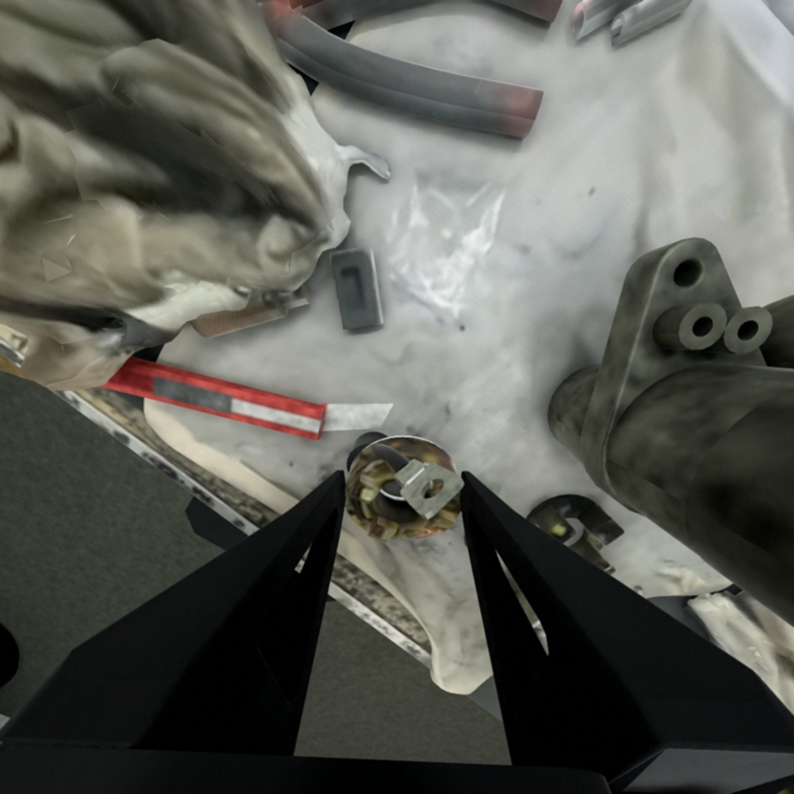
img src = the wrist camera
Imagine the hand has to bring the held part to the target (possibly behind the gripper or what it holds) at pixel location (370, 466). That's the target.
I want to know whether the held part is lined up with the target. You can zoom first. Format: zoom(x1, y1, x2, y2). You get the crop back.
zoom(260, 370, 530, 640)
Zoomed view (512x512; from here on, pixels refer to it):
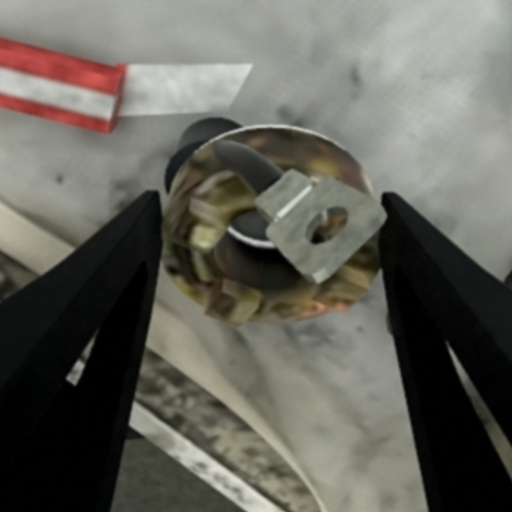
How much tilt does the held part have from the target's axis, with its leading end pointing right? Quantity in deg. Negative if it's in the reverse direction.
-2
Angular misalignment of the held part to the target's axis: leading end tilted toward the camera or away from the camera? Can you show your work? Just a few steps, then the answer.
If it were straight, the held part would be seen about 32° from end-on
It's seen about 45° from end-on
Its rear end leans 45 - 32 = 13° away from the camera, so its leading end points toward the camera
Final answer: Toward
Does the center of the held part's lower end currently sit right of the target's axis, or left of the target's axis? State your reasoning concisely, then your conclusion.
Leading end at [271, 204], target at [210, 182]
Gap along the axis ≈ 8.3 mm
Pushed straight on, it lands at [271, 188]
Its miss has a component of 61.3 px right
Scale that way ≈ 3.52 px/mm
Offset = 61.3 / 3.52 = 17.4 mm
Final answer: Right
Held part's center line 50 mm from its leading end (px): [273, 424]
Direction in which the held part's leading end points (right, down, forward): [0.01, -0.45, 0.89]
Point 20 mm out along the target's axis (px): [199, 225]
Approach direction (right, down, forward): [0.02, -0.24, 0.97]
